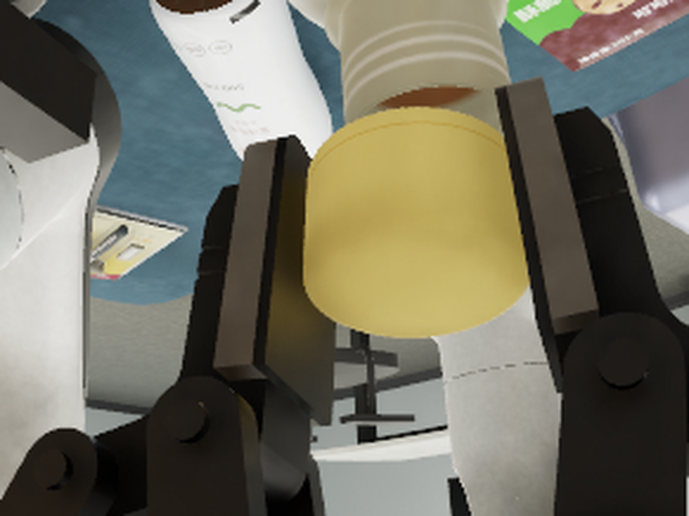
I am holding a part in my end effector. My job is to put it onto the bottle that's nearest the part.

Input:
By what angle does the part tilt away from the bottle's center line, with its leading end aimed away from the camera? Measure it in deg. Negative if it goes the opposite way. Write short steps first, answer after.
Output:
If it were straight, the part would be seen about 65° from end-on
It's seen about 51° from end-on
Its tail end leans 65 - 51 = 14° towards the camera, so its leading end points away from the camera
Answer: 14
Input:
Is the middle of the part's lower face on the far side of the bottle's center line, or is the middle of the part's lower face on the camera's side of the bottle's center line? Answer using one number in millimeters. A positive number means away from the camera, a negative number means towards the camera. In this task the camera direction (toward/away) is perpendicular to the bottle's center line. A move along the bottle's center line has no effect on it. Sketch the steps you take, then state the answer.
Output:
Leading end at (413, 179), bottle at (432, 128)
Gap along the axis ≈ 7.4 mm
Pushed straight on, it lands at (408, 135)
Its miss has a component of 3.7 px away from the camera
Scale that way ≈ 3.19 px/mm
Offset = 3.7 / 3.19 = 1.2 mm
Answer: 1.2
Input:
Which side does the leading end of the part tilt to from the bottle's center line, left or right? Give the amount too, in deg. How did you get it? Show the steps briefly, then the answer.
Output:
Leading end at (413, 179)
10 mm back along its center line: (416, 236)
If it were straight, that would be at (420, 243)
The difference has a component of 3.4 px left
At about 7.23 px/mm, that's 3.4 / 7.23 = 0.5 mm
Its tail end leans asin(0.5 / 10) = 3° that way, so its leading end points right
Answer: 3° right
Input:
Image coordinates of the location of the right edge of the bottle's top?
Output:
(518, 116)
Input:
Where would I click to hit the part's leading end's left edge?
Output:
(309, 189)
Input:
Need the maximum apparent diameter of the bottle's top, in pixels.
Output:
173
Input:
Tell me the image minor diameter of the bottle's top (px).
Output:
83
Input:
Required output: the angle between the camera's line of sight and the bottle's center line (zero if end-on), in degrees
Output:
61
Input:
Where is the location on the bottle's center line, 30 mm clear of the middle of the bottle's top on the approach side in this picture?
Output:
(458, 324)
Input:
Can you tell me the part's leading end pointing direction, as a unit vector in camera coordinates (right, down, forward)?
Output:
[0.02, -0.67, 0.74]
